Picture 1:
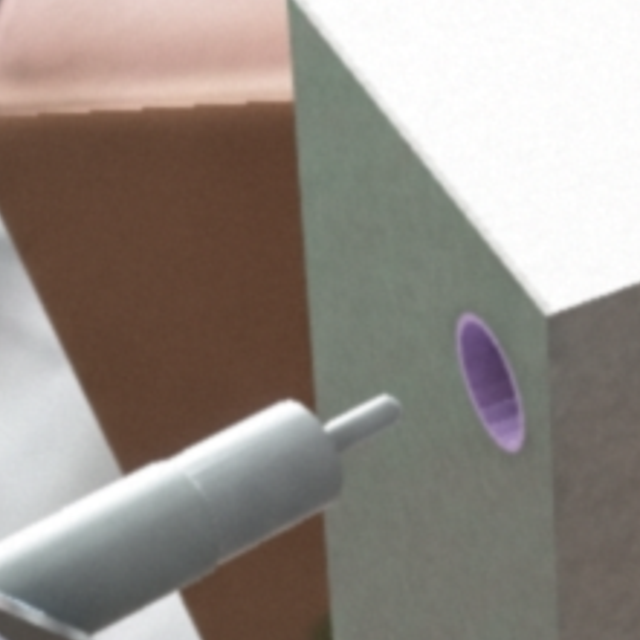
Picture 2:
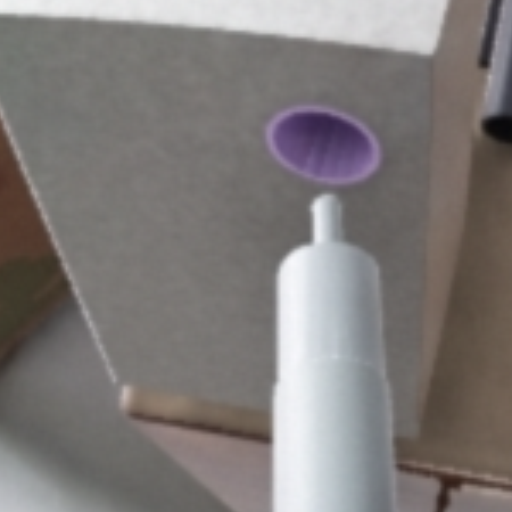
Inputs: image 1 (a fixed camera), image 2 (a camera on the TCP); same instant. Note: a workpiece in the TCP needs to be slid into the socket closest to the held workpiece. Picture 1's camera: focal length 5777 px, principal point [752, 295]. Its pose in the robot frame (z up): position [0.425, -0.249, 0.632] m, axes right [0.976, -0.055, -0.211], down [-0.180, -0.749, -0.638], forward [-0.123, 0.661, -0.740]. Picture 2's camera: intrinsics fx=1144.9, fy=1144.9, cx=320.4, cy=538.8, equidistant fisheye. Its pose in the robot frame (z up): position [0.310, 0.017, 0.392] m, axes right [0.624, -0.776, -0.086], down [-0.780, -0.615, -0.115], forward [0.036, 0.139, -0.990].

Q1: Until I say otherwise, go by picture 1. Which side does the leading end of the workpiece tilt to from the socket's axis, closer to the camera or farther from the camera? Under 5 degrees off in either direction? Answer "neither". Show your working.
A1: If it were straight, the workpiece would be seen about 72° from end-on
It's seen about 59° from end-on
Its rear end leans 72 - 59 = 13° closer to the camera, so its leading end points farther from the camera
Answer: Farther
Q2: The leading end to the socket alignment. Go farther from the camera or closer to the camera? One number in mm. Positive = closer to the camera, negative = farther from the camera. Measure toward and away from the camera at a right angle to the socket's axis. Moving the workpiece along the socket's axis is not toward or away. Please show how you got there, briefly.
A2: Picture 1: leading end at [397, 405], socket at [490, 382]
Picture 2: leading end at [327, 198], socket at [323, 146]
Let g be the gap along the axis, d the offset away from picture 1's camera, and s the offset downward in picture 1
s ≈ -0.8 mm
In picture 1 it looks 7.5 mm out along the axis: 0.95 g + 0.32 d = 7.5
In picture 2 it looks 1.8 mm across the axis (right is positive): -0.52 d + 0.85 s = 1.8
Solving: g = 9.5 mm, d = -4.8 mm
Answer: -4.8
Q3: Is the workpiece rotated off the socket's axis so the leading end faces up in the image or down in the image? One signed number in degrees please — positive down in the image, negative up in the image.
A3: -7
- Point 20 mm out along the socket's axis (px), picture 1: [266, 464]
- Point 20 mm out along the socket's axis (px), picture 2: [274, 305]
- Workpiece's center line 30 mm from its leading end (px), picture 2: [335, 472]
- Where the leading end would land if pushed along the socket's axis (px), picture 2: [348, 125]
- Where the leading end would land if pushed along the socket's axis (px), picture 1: [504, 367]
